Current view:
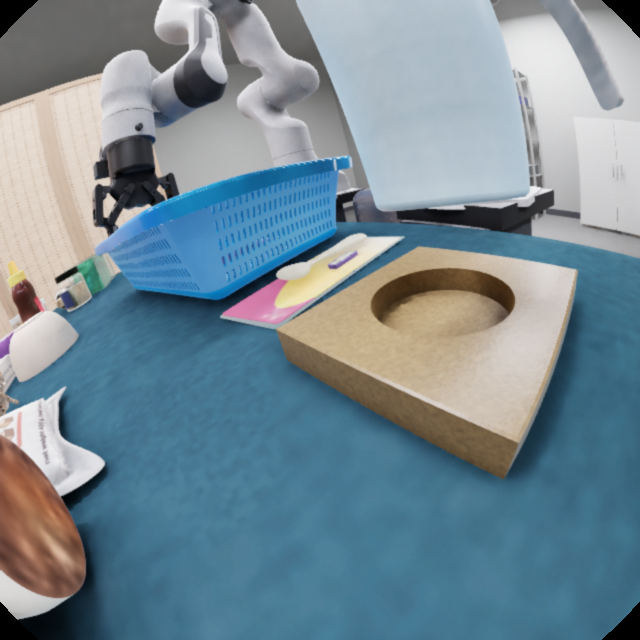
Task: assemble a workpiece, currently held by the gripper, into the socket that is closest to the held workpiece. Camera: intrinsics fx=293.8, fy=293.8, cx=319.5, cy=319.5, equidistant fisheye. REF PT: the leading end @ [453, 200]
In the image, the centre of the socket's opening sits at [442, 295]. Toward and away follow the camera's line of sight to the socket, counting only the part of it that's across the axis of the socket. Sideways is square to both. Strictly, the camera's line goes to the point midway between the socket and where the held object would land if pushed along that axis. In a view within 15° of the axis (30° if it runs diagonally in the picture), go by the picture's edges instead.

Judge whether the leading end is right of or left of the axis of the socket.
Right
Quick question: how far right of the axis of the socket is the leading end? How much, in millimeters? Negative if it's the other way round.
8.7
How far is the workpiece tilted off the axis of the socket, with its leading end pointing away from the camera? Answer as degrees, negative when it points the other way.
-6
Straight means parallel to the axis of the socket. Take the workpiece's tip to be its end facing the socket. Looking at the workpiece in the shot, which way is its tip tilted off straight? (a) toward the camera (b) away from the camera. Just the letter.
a
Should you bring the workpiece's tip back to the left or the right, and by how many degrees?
The left, 2°
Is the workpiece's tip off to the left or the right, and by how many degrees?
The right, 2°
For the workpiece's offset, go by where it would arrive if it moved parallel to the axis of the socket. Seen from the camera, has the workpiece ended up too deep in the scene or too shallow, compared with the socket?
Too shallow
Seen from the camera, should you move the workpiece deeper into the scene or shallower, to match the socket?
Deeper
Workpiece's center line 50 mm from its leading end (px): [425, 82]
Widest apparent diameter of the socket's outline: 145 px
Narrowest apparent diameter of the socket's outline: 69 px
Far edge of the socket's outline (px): [442, 268]
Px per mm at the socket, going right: 2.0
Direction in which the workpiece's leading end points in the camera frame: [0.23, 0.90, 0.37]
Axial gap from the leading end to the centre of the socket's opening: 45.4 mm
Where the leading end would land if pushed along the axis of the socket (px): [460, 301]
